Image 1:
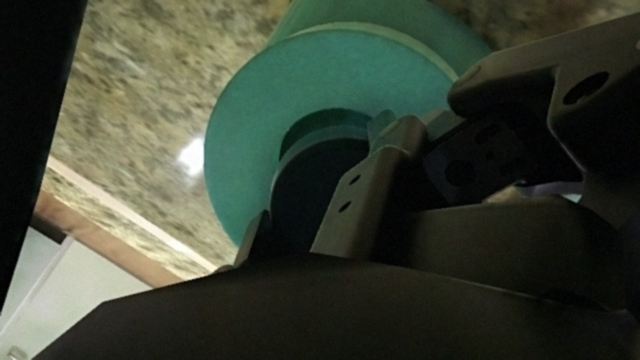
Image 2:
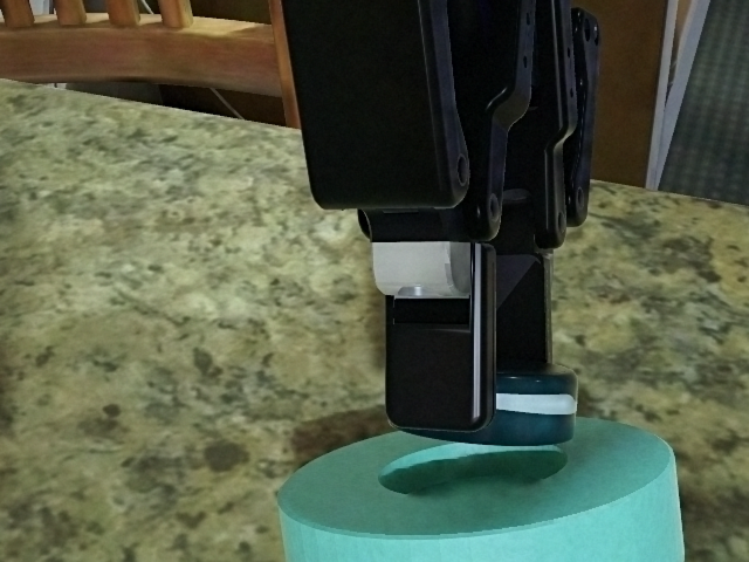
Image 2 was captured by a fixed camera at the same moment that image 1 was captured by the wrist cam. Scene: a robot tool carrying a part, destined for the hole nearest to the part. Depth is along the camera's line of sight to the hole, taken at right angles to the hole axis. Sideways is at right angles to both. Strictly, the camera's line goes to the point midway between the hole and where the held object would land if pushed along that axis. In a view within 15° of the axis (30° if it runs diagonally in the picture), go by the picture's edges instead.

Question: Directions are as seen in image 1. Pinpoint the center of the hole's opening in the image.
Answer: [339, 176]
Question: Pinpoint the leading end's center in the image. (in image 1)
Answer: [341, 192]
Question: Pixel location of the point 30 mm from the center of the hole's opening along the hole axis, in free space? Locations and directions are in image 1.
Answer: [321, 214]
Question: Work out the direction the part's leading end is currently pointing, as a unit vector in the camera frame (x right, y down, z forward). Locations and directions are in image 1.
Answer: [-0.02, -0.35, 0.94]
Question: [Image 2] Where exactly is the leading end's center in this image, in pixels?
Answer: [480, 429]
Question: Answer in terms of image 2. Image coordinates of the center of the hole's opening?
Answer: [472, 466]
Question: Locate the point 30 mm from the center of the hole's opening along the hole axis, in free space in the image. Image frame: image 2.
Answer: [455, 332]
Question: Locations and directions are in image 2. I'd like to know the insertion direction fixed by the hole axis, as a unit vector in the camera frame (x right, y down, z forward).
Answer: [0.13, 0.99, 0.11]
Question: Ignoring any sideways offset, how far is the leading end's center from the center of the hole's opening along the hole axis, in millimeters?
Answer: 8.3 mm
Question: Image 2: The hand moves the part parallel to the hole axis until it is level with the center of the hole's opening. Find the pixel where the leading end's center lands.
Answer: [484, 465]
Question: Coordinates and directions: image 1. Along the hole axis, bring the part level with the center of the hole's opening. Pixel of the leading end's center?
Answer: [345, 183]
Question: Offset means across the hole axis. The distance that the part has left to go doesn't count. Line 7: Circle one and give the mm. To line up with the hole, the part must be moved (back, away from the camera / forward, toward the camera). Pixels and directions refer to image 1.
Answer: Forward, toward the camera, 1.2 mm
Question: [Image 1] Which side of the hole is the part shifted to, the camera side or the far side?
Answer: The far side, 1.2 mm.
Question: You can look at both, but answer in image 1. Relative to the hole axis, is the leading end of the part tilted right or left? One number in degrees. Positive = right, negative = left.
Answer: -11
